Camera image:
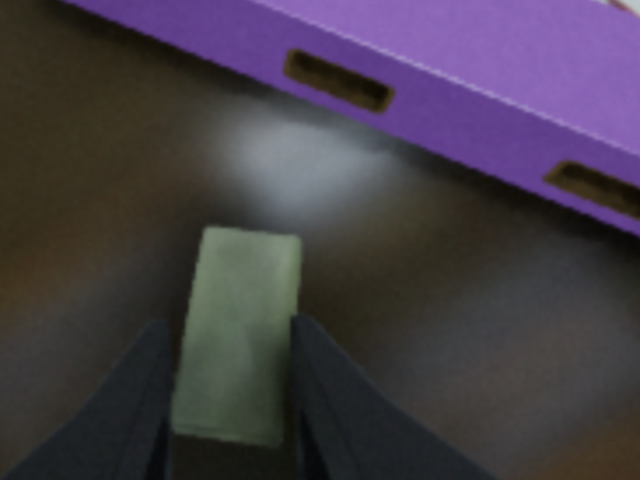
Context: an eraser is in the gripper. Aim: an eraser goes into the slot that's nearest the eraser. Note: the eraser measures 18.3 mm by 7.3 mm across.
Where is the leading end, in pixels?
(253, 237)
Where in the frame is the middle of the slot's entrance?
(337, 82)
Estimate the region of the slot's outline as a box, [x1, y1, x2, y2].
[286, 49, 391, 112]
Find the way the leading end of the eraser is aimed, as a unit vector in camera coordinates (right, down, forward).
[0.14, -0.85, 0.51]
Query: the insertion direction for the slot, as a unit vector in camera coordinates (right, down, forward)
[0.37, -0.83, 0.41]
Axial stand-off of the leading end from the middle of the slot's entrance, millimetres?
36.6 mm
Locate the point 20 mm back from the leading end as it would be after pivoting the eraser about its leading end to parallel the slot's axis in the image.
(211, 336)
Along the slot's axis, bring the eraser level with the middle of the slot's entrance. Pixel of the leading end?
(317, 86)
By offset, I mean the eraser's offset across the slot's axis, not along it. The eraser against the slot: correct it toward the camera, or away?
toward the camera
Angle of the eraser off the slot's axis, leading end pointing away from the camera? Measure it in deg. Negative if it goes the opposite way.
7
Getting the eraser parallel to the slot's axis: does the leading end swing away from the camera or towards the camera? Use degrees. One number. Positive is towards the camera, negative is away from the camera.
7
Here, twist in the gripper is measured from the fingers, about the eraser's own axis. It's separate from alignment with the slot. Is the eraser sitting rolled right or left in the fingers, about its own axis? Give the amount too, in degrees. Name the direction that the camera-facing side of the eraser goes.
0 deg
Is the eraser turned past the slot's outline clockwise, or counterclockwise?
counterclockwise
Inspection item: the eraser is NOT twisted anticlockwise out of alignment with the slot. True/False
False
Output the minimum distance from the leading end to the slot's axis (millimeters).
5.3
